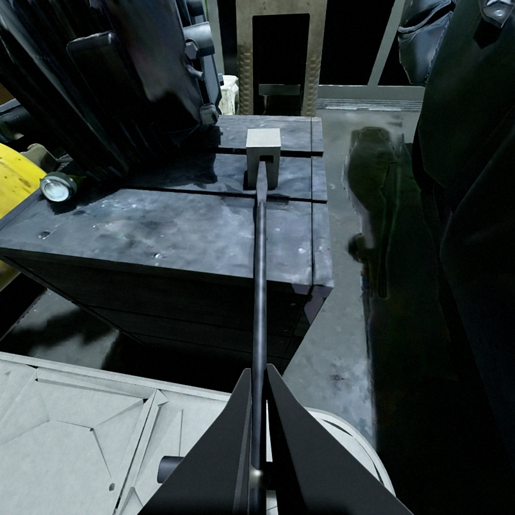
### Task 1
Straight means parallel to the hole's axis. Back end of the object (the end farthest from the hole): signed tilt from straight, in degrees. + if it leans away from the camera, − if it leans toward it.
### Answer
8°

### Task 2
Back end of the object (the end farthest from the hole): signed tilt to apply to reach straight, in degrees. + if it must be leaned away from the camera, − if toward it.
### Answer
-8°

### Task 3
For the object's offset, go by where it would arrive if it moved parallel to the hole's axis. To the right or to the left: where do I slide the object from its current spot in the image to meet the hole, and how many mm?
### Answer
To the right, 3.7 mm

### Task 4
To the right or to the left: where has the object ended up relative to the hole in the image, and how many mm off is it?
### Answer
To the left, 3.7 mm

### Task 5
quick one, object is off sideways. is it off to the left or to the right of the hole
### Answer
to the left
